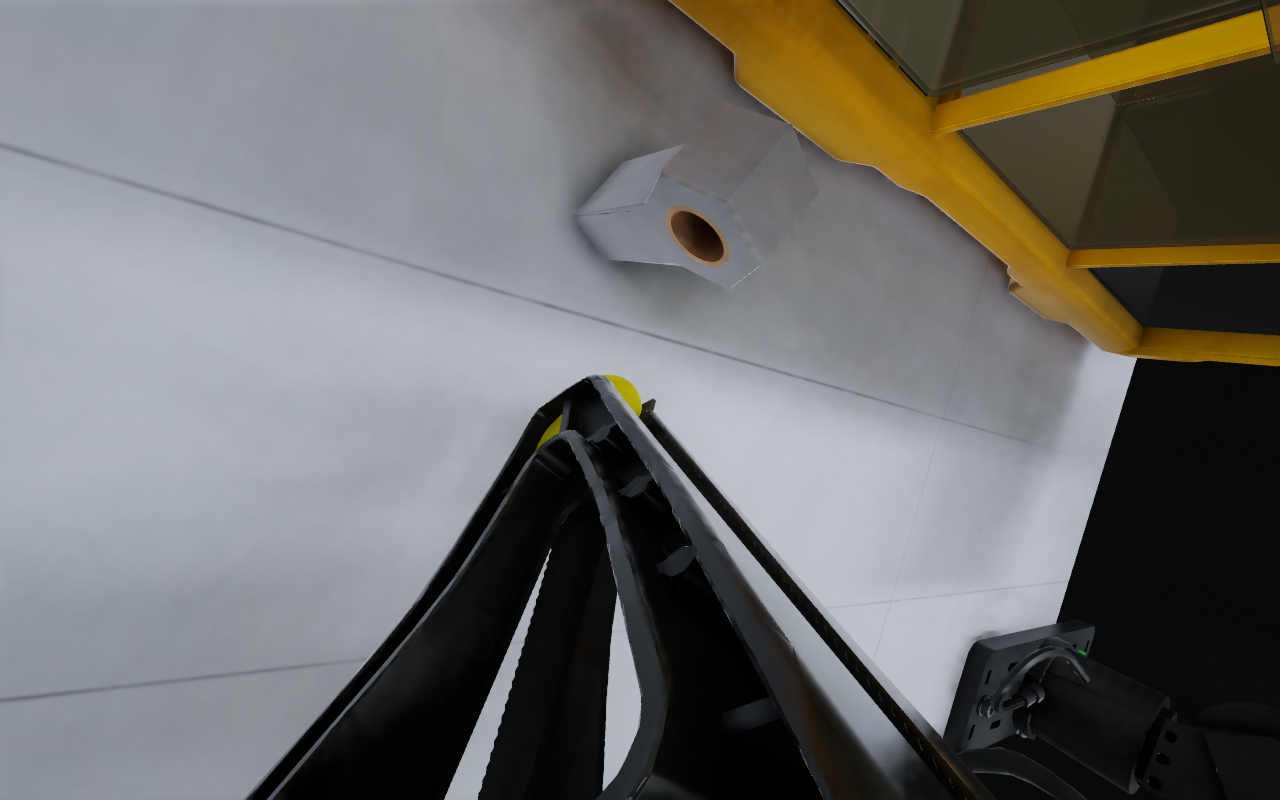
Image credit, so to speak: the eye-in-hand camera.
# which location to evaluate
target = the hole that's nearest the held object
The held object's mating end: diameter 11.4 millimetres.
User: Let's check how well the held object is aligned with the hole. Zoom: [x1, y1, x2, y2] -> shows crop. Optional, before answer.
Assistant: [560, 110, 940, 490]
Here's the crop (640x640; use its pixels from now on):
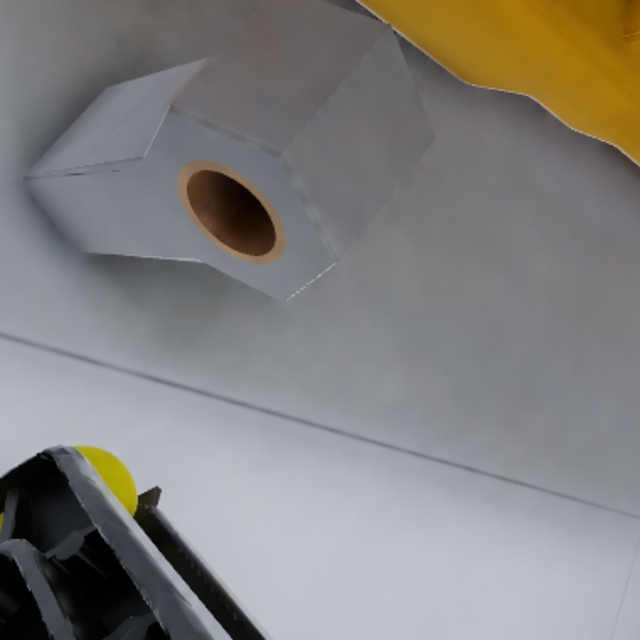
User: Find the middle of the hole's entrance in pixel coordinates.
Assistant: [230, 214]
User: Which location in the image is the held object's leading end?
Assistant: [116, 458]
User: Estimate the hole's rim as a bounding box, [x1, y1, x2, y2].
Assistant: [186, 170, 275, 255]
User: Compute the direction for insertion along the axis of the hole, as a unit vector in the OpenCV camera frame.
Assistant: [0.61, -0.76, 0.22]
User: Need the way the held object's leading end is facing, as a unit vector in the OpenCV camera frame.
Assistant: [0.60, -0.77, 0.19]
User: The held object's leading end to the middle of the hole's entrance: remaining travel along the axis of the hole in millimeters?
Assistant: 31.7 mm
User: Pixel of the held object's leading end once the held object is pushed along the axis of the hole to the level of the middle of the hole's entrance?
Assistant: [298, 234]
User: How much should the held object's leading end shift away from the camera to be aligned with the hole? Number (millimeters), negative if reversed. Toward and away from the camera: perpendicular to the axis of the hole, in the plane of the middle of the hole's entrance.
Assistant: 6.1
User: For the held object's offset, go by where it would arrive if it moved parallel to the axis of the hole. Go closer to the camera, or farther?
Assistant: Farther.
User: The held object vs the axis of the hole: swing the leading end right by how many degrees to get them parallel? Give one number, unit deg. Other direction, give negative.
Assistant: 1
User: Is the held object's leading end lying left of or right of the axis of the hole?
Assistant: right
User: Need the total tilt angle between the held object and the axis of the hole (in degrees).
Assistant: 2°
